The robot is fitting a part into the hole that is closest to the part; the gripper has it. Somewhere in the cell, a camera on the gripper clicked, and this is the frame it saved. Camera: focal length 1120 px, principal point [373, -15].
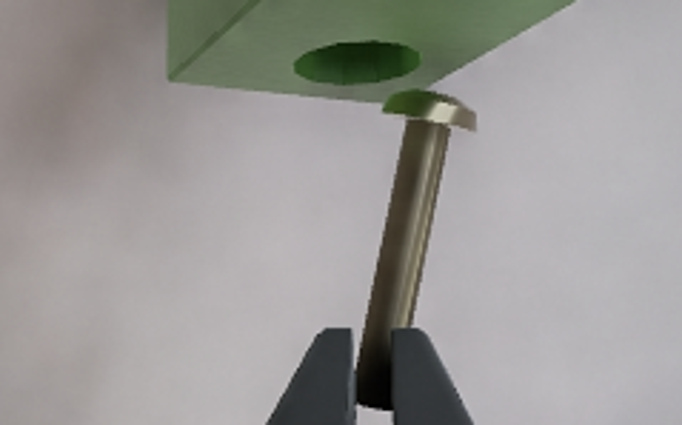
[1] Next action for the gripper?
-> Tilt the part's tail end 16 deg right and 13 deg toward the camera, pivoting on its leading end. Shift the part 0.76 cm left and 0.31 cm toward the camera. Then push it straight in.
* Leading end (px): [434, 94]
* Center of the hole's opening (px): [357, 64]
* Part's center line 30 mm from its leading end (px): [374, 393]
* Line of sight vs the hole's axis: 71 deg
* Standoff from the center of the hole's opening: 0.29 cm
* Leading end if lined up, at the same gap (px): [359, 91]
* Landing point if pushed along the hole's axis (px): [432, 68]
